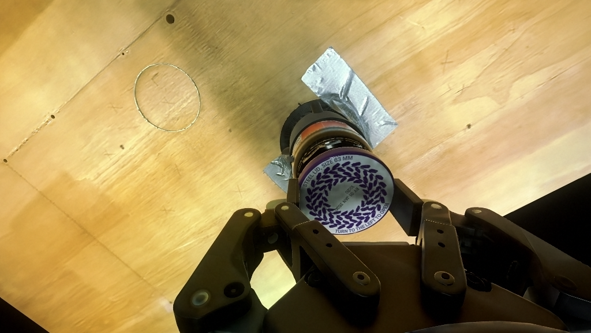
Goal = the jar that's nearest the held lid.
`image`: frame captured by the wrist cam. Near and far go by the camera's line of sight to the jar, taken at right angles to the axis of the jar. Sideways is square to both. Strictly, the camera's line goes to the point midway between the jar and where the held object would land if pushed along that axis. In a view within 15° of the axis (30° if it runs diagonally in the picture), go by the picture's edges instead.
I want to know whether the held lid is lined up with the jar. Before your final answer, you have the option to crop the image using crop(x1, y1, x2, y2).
crop(240, 70, 420, 250)
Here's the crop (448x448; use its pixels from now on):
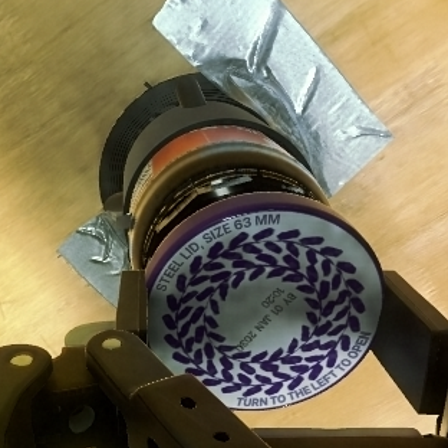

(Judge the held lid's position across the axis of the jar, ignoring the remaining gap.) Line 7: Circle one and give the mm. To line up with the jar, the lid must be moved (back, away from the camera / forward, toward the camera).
Forward, toward the camera, 3.5 mm

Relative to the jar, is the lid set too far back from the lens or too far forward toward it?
Too far back from the lens, 3.5 mm.

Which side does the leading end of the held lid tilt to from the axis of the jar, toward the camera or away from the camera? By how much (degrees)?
toward, 7.9 degrees

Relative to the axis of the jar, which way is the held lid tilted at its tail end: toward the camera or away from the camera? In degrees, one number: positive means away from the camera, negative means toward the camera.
7.9

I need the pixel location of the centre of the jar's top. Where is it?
(246, 281)

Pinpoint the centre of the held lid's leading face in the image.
(256, 298)

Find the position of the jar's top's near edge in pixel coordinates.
(207, 190)

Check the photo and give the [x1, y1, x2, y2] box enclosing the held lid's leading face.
[140, 190, 373, 389]

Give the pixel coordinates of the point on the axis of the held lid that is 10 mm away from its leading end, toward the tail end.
(263, 319)

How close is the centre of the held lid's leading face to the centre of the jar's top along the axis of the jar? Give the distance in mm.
5.4 mm

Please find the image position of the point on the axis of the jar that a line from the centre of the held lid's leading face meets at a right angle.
(250, 289)

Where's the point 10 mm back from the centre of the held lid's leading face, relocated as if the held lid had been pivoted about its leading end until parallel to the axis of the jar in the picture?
(262, 314)

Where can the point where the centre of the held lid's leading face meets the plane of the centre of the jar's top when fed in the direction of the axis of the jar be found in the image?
(252, 291)
